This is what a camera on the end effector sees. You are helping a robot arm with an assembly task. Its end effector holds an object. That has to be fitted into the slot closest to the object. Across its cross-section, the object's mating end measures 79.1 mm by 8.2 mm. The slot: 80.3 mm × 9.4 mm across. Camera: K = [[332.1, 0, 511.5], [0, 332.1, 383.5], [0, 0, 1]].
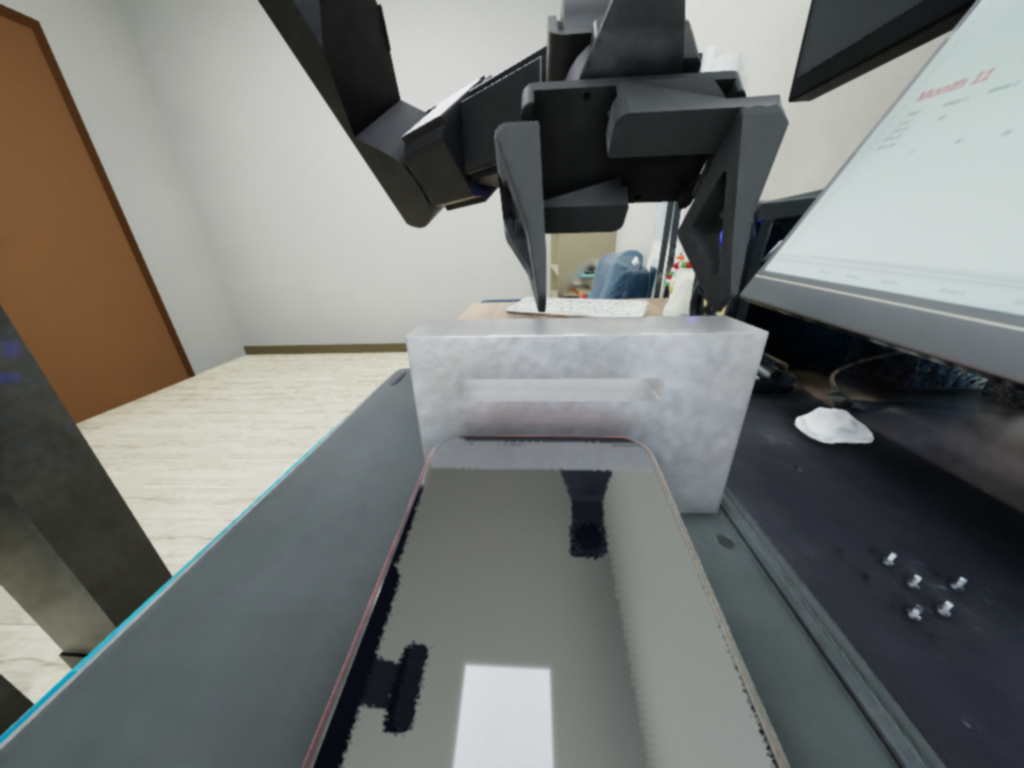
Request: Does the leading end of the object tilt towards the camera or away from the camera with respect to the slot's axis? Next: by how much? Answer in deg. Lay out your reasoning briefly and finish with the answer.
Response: Leading end at (538, 440)
50 mm back along its center line: (545, 573)
If it were straight, that would be at (544, 555)
The difference has a component of 19.1 px away from the camera
At about 2.9 px/mm, that's 19.1 / 2.9 = 6.6 mm
Its back end leans asin(6.6 / 50) = 8° that way, so its leading end points towards the camera
Answer: towards, 8 degrees

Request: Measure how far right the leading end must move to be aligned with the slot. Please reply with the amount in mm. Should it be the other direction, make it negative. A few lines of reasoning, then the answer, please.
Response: Leading end at (538, 440), slot at (557, 390)
Gap along the axis ≈ 8.9 mm
Pushed straight in, it lands at (538, 428)
Its miss has a component of 22.9 px left
Scale that way ≈ 2.56 px/mm
Offset = 22.9 / 2.56 = 8.9 mm
Answer: +8.9

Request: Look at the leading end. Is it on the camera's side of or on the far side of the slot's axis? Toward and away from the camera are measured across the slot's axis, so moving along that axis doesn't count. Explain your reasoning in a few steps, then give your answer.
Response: Leading end at (538, 440), slot at (557, 390)
Gap along the axis ≈ 8.9 mm
Pushed straight in, it lands at (538, 428)
Its miss has a component of 36.2 px away from the camera
Scale that way ≈ 2.26 px/mm
Offset = 36.2 / 2.26 = 16.0 mm
Answer: far side

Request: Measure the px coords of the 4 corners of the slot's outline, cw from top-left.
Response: (452, 379), (666, 378), (662, 401), (454, 401)

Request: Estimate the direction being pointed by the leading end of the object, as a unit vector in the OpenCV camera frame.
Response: [0.04, -0.51, 0.86]

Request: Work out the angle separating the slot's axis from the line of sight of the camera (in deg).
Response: 25 degrees
